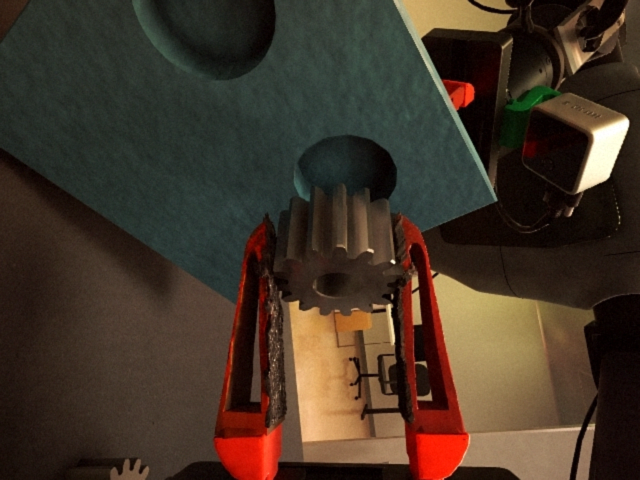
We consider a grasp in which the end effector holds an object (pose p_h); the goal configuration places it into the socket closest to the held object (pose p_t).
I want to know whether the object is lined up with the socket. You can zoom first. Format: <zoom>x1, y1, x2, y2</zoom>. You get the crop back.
<zoom>210, 80, 450, 320</zoom>
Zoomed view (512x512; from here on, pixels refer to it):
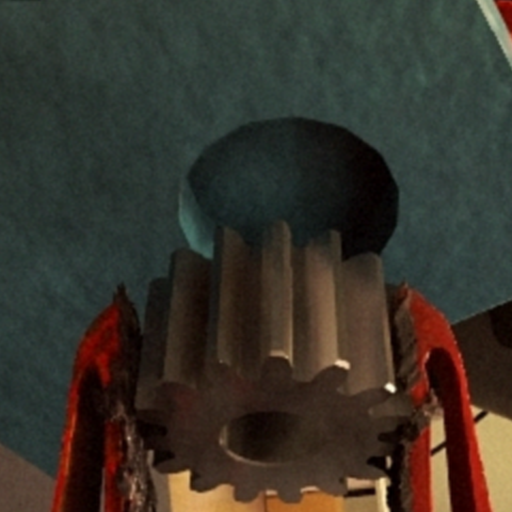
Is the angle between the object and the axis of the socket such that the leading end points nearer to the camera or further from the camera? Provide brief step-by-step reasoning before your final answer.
If it were straight, the object would be seen about 45° from end-on
It's seen about 50° from end-on
Its tail end leans 50 - 45 = 5° further from the camera, so its leading end points nearer to the camera
So: nearer
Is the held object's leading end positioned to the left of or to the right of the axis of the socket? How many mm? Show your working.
Leading end at (272, 311), socket at (287, 214)
Gap along the axis ≈ 29.8 mm
Pushed straight in, it lands at (274, 202)
Its miss has a component of 13.2 px to the left
Scale that way ≈ 5.15 px/mm
Offset = 13.2 / 5.15 = 2.6 mm
So: left, 2.6 mm
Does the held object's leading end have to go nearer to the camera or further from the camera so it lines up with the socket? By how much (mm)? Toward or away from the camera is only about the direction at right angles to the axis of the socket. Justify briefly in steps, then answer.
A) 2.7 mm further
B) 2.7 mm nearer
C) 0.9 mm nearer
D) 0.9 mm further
Leading end at (272, 311), socket at (287, 214)
Gap along the axis ≈ 29.8 mm
Pushed straight in, it lands at (274, 202)
Its miss has a component of 11.1 px nearer to the camera
Scale that way ≈ 4.13 px/mm
Offset = 11.1 / 4.13 = 2.7 mm
So: A
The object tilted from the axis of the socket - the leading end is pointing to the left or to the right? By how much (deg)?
left, 1°
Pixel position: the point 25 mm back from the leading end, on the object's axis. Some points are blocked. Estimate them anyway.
(271, 438)
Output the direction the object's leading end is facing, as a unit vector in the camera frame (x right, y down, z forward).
[0.03, -0.78, 0.62]
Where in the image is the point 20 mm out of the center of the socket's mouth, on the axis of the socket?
(287, 283)
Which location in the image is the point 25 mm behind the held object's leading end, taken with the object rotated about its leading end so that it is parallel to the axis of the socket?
(270, 430)
